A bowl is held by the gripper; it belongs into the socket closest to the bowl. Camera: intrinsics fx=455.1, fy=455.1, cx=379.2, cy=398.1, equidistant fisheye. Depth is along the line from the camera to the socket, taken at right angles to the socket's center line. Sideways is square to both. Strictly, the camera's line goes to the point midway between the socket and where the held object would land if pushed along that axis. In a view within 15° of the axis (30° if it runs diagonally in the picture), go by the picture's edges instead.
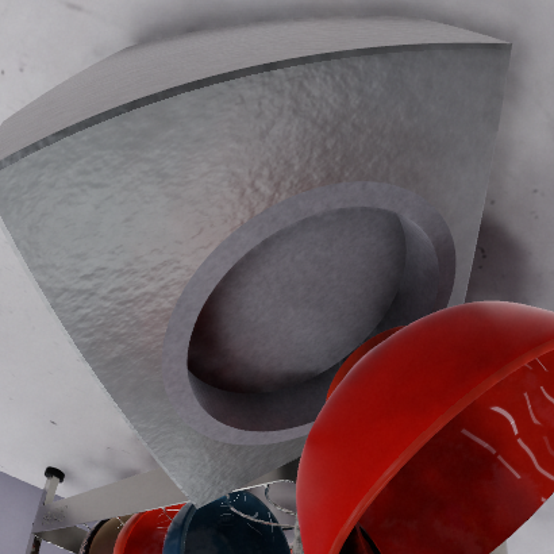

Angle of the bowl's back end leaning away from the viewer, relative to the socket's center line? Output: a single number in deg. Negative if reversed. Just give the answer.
-8
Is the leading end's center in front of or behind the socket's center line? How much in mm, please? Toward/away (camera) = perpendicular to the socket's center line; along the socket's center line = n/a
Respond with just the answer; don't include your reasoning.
33.2 mm behind
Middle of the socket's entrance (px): [325, 335]
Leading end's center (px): [385, 383]
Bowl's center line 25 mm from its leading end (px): [427, 428]
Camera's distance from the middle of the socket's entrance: 14.0 cm
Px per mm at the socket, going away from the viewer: 2.0
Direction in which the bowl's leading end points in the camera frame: [-0.54, -0.60, 0.59]
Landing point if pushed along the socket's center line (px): [374, 369]
